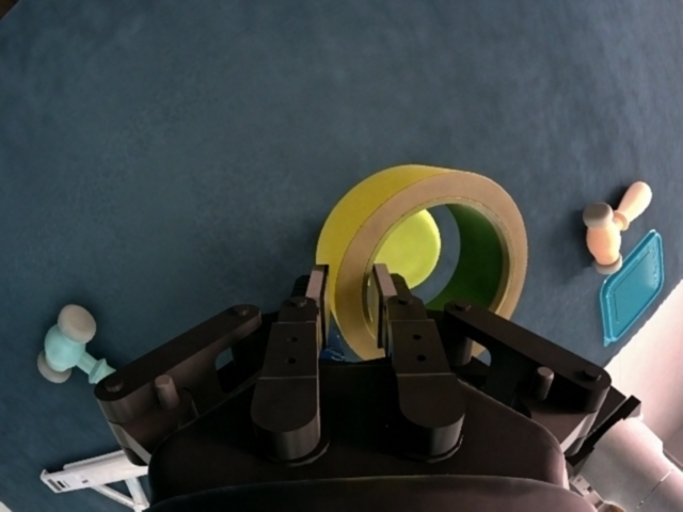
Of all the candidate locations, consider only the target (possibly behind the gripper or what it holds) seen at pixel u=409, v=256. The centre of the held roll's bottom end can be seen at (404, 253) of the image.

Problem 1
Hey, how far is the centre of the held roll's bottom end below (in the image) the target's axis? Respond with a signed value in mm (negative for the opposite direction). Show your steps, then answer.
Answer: Leading end at (404, 253), target at (409, 256)
Gap along the axis ≈ 3.5 mm
Pushed straight on, it lands at (402, 252)
Its miss has a component of 5.2 px toward the top of the picture
Scale that way ≈ 1.62 px/mm
Offset = 5.2 / 1.62 = 3.2 mm
Answer: -3.2
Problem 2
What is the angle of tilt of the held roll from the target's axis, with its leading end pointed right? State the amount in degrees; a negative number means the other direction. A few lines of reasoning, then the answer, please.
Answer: Leading end at (404, 253)
30 mm back along its center line: (427, 270)
If it were straight, that would be at (425, 269)
The difference has a component of 2.4 px right
At about 1.8 px/mm, that's 2.4 / 1.8 = 1.3 mm
Its back end leans asin(1.3 / 30) = 2° that way, so its leading end points left
Answer: -2
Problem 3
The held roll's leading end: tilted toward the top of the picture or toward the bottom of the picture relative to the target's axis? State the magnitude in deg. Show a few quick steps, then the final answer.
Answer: Leading end at (404, 253)
30 mm back along its center line: (427, 270)
If it were straight, that would be at (425, 269)
The difference has a component of 1.6 px toward the bottom of the picture
At about 1.89 px/mm, that's 1.6 / 1.89 = 0.8 mm
Its back end leans asin(0.8 / 30) = 2° that way, so its leading end points toward the top of the picture
Answer: up, 2°
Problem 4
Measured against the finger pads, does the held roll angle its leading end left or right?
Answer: left
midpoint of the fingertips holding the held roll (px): (350, 290)
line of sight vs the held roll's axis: 29°
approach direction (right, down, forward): [-0.18, -0.27, 0.95]
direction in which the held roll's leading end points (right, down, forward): [-0.22, -0.29, 0.93]
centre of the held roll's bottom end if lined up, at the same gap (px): (411, 258)
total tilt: 3°
